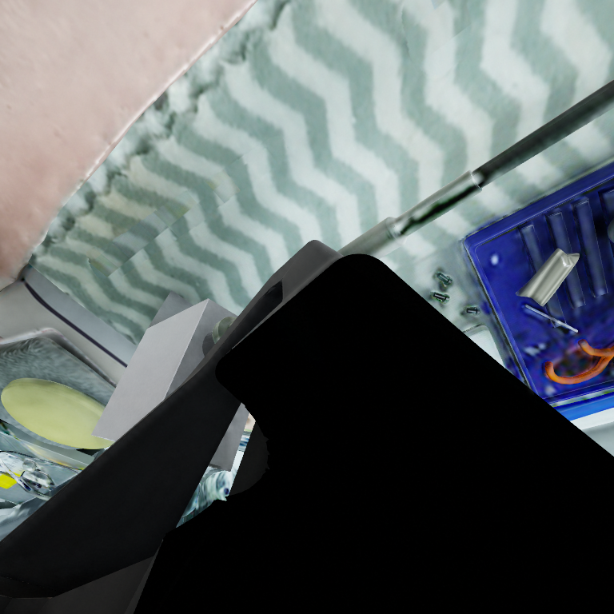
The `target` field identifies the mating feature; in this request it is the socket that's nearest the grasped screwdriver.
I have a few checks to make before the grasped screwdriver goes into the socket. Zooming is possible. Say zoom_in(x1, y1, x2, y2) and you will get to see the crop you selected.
zoom_in(170, 290, 270, 390)
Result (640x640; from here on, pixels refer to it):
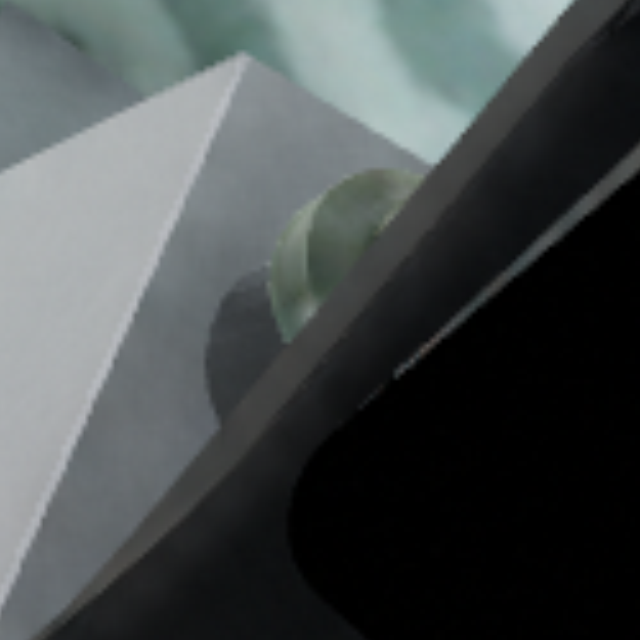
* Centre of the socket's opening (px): [317, 367]
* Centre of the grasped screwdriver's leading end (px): [361, 302]
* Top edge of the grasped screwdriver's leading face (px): [323, 200]
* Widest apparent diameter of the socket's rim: 240 px
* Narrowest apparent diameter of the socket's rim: 215 px
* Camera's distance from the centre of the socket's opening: 10.8 cm
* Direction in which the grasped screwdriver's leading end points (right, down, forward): [-0.66, 0.38, 0.65]
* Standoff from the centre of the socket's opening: 6.9 mm
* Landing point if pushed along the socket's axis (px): [287, 324]

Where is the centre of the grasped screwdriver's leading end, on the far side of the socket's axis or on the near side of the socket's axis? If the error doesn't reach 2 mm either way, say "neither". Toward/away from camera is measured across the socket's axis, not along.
neither

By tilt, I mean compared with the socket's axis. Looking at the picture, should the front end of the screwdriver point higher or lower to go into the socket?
higher
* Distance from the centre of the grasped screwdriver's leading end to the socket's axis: 2.5 mm
